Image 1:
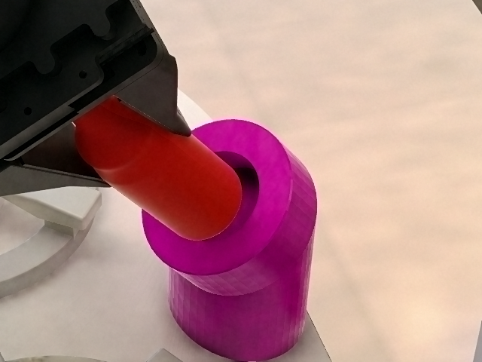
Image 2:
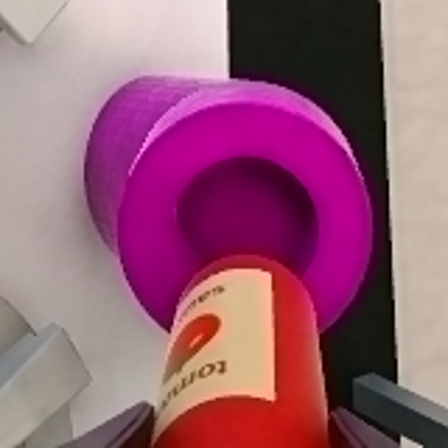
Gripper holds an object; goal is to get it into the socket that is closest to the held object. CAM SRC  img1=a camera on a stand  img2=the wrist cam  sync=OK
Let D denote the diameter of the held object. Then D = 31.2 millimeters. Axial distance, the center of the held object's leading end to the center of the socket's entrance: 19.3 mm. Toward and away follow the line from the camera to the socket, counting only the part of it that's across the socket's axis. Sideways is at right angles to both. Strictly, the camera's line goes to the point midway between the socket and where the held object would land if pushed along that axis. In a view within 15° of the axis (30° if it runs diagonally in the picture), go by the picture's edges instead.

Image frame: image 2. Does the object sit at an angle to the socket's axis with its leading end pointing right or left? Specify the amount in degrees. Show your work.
Leading end at [245, 321]
30 mm back along its center line: [242, 402]
If it were straight, that would be at [244, 402]
The difference has a component of 2.0 px left
At about 5.34 px/mm, that's 2.0 / 5.34 = 0.4 mm
Its back end leans asin(0.4 / 30) = 1° that way, so its leading end points right
Final answer: 1° right

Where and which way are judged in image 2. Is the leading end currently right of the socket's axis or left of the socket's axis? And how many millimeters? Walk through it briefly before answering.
Leading end at [245, 321], socket at [244, 230]
Gap along the axis ≈ 19.3 mm
Pushed straight in, it lands at [246, 281]
Its miss has a component of 2.0 px right
Scale that way ≈ 4.06 px/mm
Offset = 2.0 / 4.06 = 0.5 mm
Final answer: 0.5 mm right

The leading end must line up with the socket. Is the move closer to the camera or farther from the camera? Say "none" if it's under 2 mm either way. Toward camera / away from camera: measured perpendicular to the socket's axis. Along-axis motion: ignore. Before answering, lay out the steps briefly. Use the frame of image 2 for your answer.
Image 2: leading end at [245, 321], socket at [244, 230]
Image 1: leading end at [205, 201], socket at [215, 195]
Let g be the gap along the axis, d the offset away from image 2's camera, and s the offset to the right in image 2
s ≈ 0.5 mm
In image 2 it looks 18.7 mm out along the axis: 0.37 g + 0.93 d = 18.7
In image 1 it looks 1.4 mm out along the axis: 0.57 g - 0.77 d - 0.29 s = 1.4
Solving: g = 19.4 mm, d = 12.4 mm
Final answer: Closer

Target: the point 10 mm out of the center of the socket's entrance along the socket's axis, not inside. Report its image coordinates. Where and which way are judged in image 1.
[203, 185]

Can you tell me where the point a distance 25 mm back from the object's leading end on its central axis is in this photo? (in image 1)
[173, 176]

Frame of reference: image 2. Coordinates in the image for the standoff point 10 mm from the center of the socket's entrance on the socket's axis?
[244, 247]

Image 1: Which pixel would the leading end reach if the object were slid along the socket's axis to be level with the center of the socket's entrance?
[228, 220]

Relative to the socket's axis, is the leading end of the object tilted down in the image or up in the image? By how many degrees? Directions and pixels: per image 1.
1° up
